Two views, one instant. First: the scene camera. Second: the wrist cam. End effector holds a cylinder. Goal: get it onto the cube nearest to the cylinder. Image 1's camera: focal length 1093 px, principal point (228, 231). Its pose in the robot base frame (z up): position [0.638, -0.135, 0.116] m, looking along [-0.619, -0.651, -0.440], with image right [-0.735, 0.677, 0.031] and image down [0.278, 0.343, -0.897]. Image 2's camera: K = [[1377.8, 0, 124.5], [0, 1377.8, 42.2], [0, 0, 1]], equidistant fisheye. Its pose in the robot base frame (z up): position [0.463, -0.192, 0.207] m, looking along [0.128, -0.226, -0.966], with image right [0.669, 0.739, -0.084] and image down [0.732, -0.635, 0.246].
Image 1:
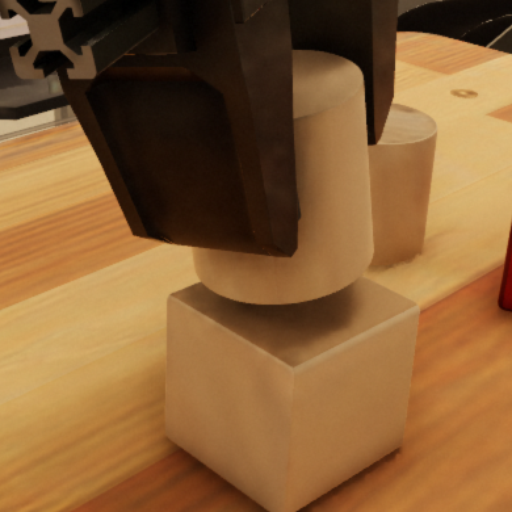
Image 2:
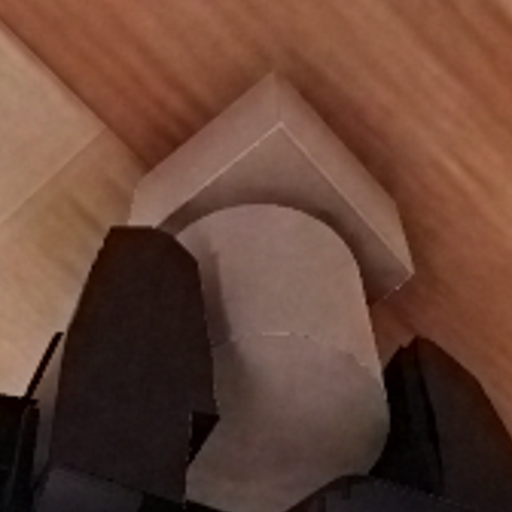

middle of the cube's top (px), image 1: (293, 297)
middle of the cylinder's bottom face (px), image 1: (283, 255)
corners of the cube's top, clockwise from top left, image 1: (163, 291), (293, 239), (423, 302), (293, 369)
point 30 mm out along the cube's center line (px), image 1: (305, 123)
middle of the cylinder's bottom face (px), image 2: (255, 295)
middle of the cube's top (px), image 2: (269, 264)
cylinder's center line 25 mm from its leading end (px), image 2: (265, 408)
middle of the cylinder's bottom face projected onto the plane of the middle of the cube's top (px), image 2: (254, 276)
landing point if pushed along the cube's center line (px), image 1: (281, 291)

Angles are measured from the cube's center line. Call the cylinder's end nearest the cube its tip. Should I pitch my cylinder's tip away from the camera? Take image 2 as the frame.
Yes.

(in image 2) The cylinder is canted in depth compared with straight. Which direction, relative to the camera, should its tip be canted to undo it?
Away from the camera

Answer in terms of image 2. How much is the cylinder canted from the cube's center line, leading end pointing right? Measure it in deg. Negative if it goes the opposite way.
-2.7

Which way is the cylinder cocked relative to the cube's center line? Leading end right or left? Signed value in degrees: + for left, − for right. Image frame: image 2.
2.7

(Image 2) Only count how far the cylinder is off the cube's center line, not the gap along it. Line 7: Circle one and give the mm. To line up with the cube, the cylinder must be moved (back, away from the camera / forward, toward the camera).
Forward, toward the camera, 2 mm

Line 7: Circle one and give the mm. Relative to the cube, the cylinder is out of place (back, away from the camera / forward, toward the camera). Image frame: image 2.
Back, away from the camera, 2 mm

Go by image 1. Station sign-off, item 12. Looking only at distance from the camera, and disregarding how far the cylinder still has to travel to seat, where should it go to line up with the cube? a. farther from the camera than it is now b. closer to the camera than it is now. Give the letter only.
b

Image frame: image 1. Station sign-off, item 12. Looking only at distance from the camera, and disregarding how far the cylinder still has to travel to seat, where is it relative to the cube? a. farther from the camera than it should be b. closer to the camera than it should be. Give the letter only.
a
